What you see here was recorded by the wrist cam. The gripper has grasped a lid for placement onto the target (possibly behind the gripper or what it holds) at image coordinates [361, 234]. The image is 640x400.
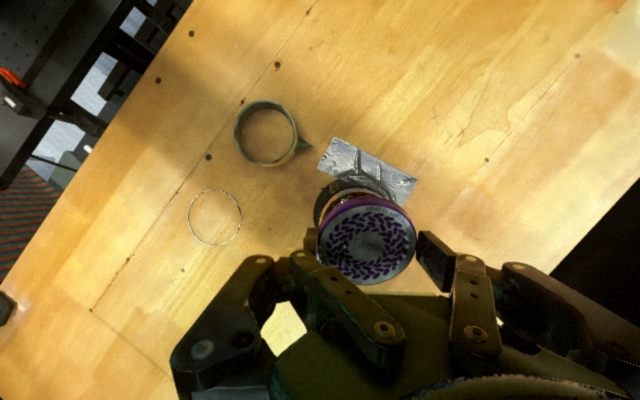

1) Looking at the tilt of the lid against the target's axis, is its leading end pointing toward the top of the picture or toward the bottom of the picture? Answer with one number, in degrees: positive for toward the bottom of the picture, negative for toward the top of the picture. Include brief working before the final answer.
Leading end at (364,240)
10 mm back along its center line: (367,249)
If it were straight, that would be at (366,243)
The difference has a component of 5.8 px toward the bottom of the picture
At about 1.53 px/mm, that's 5.8 / 1.53 = 3.8 mm
Its back end leans asin(3.8 / 10) = 22° that way, so its leading end points toward the top of the picture
Answer: -22
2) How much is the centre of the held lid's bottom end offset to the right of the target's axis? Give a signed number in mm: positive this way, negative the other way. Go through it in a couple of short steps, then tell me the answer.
Leading end at (364,240), target at (361,234)
Gap along the axis ≈ 20.0 mm
Pushed straight on, it lands at (362,234)
Its miss has a component of 0.5 px to the right
Scale that way ≈ 1.31 px/mm
Offset = 0.5 / 1.31 = 0.4 mm
Answer: 0.4
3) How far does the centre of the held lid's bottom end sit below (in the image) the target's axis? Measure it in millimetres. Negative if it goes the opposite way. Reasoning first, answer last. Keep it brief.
Leading end at (364,240), target at (361,234)
Gap along the axis ≈ 20.0 mm
Pushed straight on, it lands at (362,234)
Its miss has a component of 0.6 px toward the bottom of the picture
Scale that way ≈ 1.28 px/mm
Offset = 0.6 / 1.28 = 0.5 mm
Answer: 0.5
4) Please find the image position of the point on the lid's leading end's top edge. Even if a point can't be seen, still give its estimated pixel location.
(368,195)
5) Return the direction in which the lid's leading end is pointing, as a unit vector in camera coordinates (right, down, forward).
[0.01, -0.41, 0.91]
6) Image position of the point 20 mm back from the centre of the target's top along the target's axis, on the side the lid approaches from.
(364,239)
